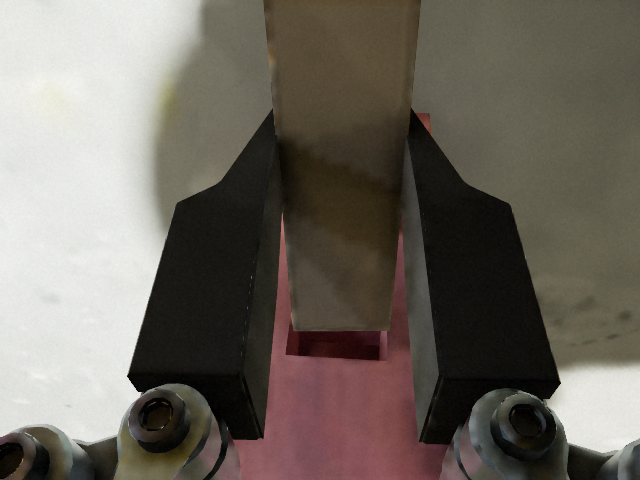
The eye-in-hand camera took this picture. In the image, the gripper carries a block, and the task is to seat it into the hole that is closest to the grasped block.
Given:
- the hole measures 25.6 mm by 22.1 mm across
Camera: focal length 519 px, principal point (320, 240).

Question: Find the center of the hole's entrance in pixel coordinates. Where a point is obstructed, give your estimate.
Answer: (338, 321)

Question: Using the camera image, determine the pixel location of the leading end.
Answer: (340, 301)

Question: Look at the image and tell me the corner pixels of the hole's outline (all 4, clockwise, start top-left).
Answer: (294, 285), (386, 290), (387, 361), (285, 355)

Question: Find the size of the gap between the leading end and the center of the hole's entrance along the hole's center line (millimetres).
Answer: 11.6 mm

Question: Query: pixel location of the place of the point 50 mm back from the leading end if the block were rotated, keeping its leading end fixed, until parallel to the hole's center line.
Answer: (345, 131)

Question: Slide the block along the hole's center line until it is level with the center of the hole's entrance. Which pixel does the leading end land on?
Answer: (340, 328)

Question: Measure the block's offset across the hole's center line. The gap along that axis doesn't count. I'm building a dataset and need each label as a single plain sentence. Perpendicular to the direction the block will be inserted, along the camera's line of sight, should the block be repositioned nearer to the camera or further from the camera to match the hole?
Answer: It should be repositioned further from the camera.

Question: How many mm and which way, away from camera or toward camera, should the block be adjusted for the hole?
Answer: 2.2 mm away from the camera.

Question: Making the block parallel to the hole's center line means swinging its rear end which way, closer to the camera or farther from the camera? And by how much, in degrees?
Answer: Closer, 6.6°

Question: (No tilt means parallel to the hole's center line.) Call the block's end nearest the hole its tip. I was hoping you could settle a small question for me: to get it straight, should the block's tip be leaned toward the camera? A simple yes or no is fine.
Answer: No

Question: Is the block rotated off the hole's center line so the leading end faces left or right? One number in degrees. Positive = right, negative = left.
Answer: +1.0

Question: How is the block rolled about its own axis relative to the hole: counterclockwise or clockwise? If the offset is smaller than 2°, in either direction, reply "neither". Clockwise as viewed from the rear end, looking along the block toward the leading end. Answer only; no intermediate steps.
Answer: Counterclockwise

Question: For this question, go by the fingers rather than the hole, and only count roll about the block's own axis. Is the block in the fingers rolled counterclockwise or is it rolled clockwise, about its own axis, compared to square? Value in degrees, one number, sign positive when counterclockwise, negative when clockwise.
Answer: +1.0
